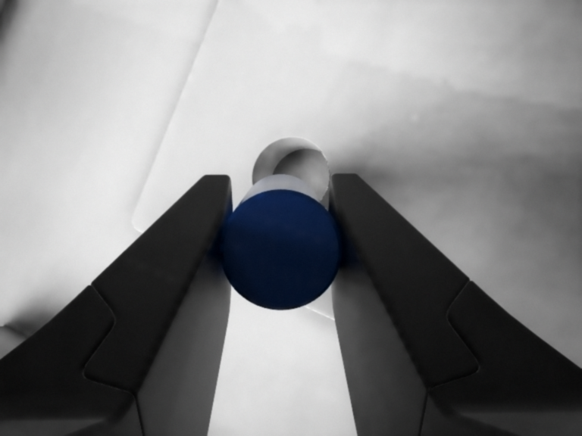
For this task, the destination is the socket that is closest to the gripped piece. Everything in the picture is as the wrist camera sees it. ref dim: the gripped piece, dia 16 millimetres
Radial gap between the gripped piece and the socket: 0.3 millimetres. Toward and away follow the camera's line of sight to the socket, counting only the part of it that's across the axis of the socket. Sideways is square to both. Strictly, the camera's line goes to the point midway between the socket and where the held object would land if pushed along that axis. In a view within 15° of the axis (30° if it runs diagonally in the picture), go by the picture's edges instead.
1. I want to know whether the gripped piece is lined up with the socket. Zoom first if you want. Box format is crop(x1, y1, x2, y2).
crop(70, 0, 420, 350)
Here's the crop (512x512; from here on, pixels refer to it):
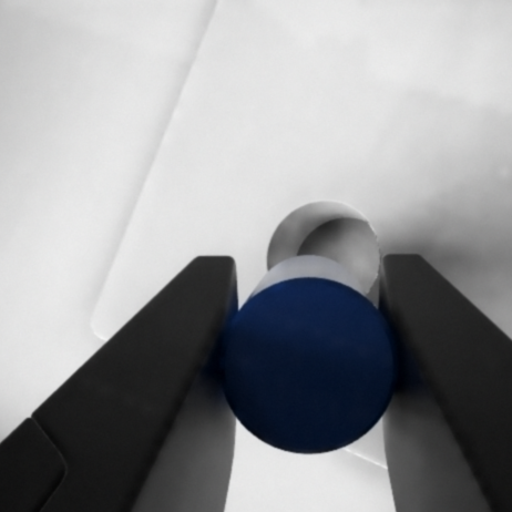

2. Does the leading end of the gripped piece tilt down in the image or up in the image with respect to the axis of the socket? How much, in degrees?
up, 4 degrees

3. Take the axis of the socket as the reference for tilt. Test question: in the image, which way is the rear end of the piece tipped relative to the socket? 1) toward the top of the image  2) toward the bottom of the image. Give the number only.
2

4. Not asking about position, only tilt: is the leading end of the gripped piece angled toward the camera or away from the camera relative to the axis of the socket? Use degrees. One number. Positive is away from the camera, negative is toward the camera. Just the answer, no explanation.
19

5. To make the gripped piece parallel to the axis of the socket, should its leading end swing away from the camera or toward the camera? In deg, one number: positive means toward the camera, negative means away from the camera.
19

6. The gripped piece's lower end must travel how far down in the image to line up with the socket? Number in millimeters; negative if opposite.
-8

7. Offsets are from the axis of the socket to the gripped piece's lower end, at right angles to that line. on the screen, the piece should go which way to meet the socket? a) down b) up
b
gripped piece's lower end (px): (308, 312)
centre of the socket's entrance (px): (322, 258)
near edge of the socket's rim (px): (375, 279)
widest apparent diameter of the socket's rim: 116 px
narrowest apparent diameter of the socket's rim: 109 px
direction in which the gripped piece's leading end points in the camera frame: [-0.02, -0.11, 0.99]
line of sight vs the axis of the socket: 17 degrees
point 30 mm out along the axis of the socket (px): (255, 223)
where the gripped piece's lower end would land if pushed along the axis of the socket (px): (320, 316)
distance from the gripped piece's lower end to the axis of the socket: 8 mm
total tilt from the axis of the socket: 19 degrees
